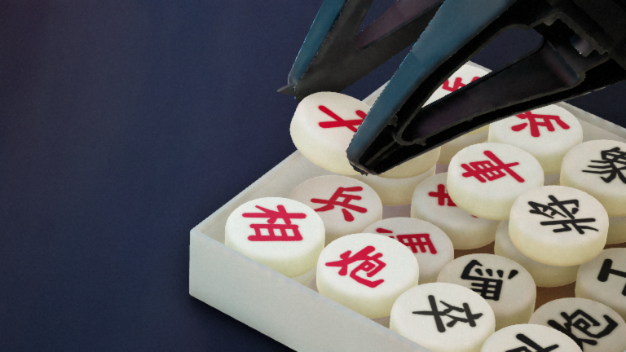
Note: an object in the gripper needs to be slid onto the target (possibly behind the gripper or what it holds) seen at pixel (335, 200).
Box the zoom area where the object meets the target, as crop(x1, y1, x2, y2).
crop(240, 80, 430, 270)
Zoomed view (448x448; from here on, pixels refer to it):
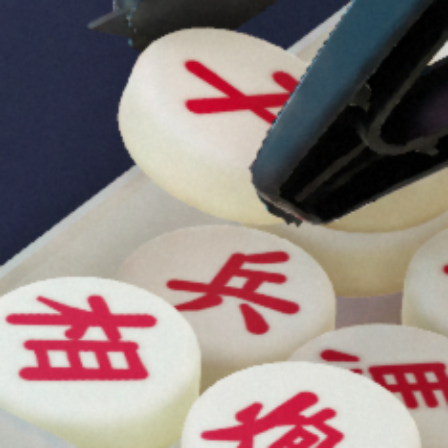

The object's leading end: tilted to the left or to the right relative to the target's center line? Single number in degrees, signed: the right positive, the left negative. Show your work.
Leading end at (221, 155)
10 mm back along its center line: (250, 89)
If it were straight, that would be at (226, 84)
The difference has a component of 24.7 px to the right
At about 8.71 px/mm, that's 24.7 / 8.71 = 2.8 mm
Its back end leans asin(2.8 / 10) = 16° that way, so its leading end points to the left
Answer: -16

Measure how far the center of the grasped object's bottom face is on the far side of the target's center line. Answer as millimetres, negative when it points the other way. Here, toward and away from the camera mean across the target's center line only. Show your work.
Leading end at (221, 155), target at (224, 285)
Gap along the axis ≈ 17.2 mm
Pushed straight on, it lands at (214, 273)
Its miss has a component of 12.0 px further from the camera
Scale that way ≈ 5.18 px/mm
Offset = 12.0 / 5.18 = 2.3 mm
Answer: 2.3

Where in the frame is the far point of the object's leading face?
(226, 88)

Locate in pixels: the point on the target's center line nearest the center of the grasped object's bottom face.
(231, 167)
